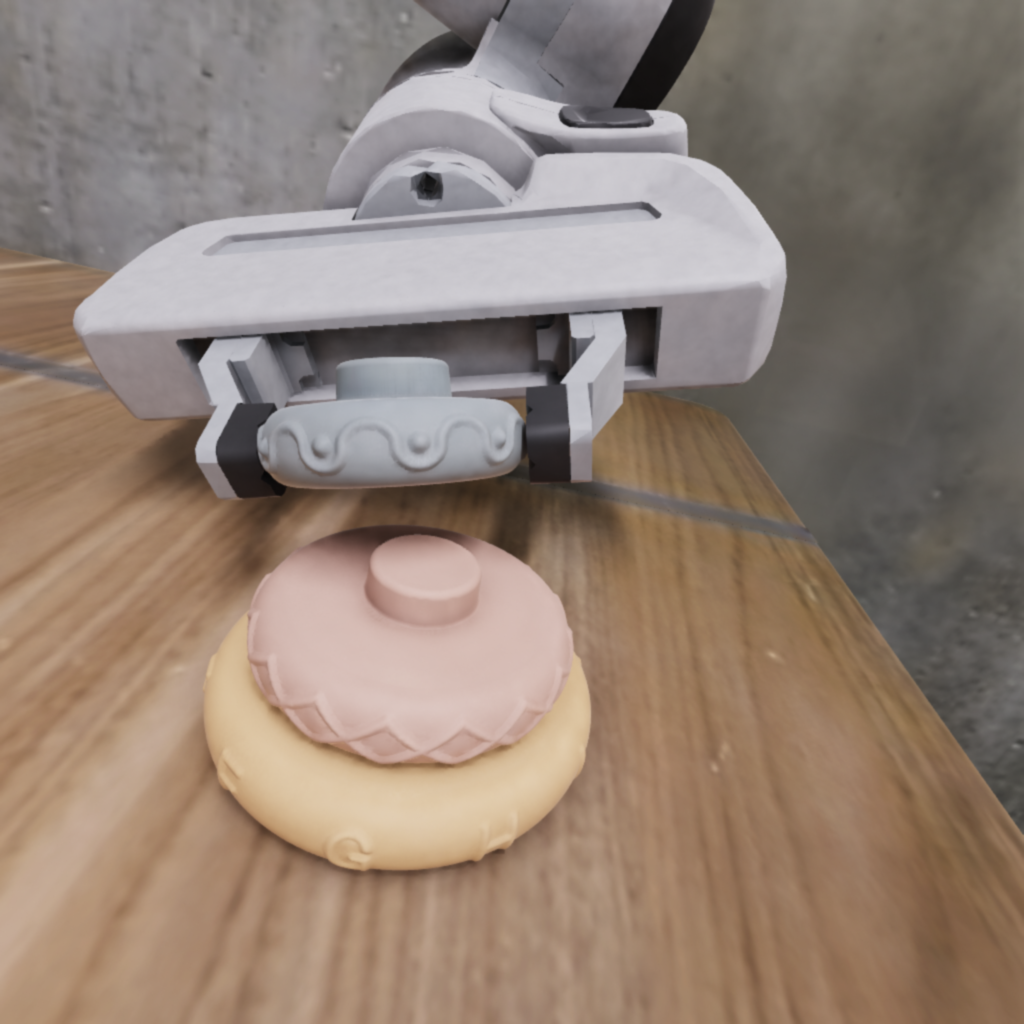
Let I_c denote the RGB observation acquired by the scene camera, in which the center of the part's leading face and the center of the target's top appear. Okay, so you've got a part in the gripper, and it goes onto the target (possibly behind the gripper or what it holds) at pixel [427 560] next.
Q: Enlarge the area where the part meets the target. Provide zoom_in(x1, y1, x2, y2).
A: zoom_in(240, 250, 590, 600)
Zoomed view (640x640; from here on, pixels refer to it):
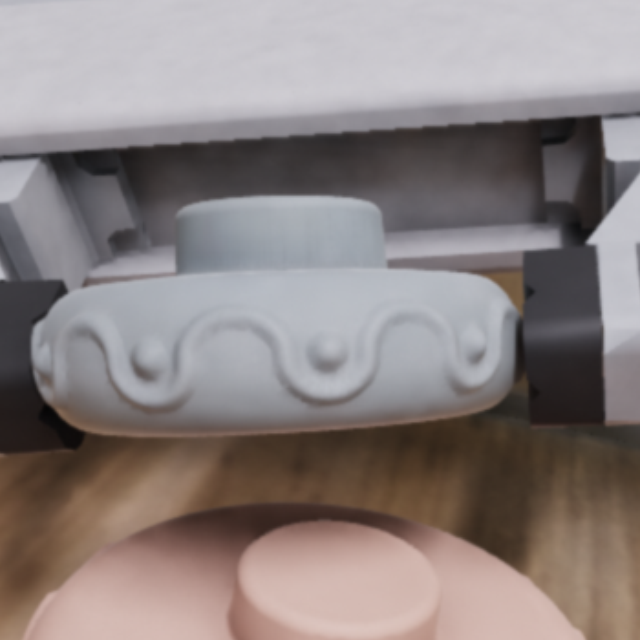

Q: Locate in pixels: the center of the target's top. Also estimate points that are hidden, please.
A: (342, 568)

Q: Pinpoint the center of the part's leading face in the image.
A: (293, 417)

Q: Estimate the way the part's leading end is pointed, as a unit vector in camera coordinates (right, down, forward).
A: [0.04, 0.99, 0.13]

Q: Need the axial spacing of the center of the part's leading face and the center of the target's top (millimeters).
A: 13 mm

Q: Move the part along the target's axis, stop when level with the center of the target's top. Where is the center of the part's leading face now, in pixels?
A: (282, 503)

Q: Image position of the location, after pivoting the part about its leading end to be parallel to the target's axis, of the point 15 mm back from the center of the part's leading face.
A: (307, 309)

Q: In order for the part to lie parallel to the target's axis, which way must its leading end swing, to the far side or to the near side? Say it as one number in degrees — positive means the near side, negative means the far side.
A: -21

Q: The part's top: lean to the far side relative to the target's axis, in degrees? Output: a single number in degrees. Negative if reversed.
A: +21

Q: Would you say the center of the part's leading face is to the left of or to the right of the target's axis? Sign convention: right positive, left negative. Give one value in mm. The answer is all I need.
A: -9

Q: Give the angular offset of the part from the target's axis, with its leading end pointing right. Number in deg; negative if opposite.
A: +12

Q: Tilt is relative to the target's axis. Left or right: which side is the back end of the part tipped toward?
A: Left

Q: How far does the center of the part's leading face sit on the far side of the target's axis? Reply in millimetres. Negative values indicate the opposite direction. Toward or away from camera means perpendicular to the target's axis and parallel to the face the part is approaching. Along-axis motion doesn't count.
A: +14

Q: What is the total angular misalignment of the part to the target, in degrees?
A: 24 degrees
